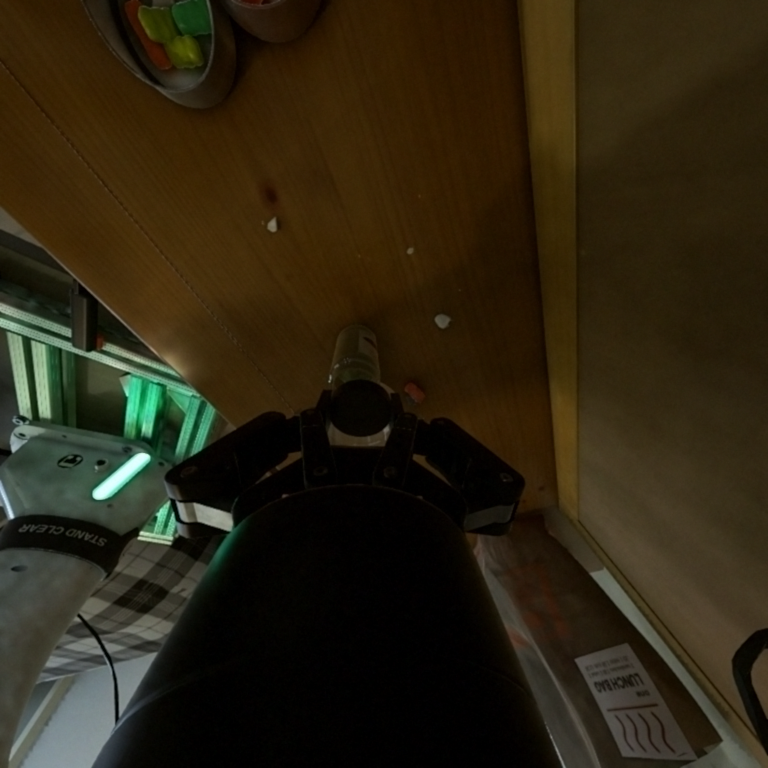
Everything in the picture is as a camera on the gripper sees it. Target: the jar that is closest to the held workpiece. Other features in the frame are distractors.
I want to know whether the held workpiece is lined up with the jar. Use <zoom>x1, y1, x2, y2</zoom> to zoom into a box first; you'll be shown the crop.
<zoom>280, 330, 390, 440</zoom>
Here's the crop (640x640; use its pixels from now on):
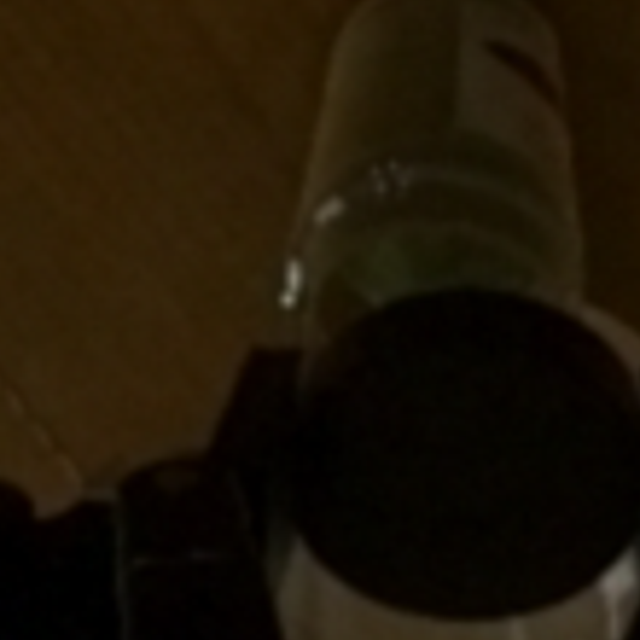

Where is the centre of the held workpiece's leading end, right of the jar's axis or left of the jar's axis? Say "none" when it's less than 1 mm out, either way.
Right

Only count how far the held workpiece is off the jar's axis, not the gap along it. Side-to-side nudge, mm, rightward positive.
-5 mm

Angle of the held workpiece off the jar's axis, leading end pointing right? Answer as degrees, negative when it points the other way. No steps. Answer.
1

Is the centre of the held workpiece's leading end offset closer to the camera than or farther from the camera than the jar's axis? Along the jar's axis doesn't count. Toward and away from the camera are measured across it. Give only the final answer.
Farther

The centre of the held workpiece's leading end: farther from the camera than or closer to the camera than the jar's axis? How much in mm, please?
2 mm farther

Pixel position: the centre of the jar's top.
[432, 344]

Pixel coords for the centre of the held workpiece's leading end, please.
[471, 432]

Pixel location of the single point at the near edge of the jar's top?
[436, 218]

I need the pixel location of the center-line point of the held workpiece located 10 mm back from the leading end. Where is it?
[468, 484]

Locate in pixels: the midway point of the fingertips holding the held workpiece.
[470, 422]

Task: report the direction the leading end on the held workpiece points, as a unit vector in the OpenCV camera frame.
[-0.04, -0.57, 0.82]

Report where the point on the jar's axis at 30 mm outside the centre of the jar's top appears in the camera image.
[423, 490]

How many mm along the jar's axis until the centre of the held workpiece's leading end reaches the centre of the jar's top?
16 mm

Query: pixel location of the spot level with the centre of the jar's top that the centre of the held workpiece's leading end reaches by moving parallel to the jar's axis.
[472, 358]

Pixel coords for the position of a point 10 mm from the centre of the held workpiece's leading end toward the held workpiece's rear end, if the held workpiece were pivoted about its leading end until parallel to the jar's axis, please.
[470, 483]
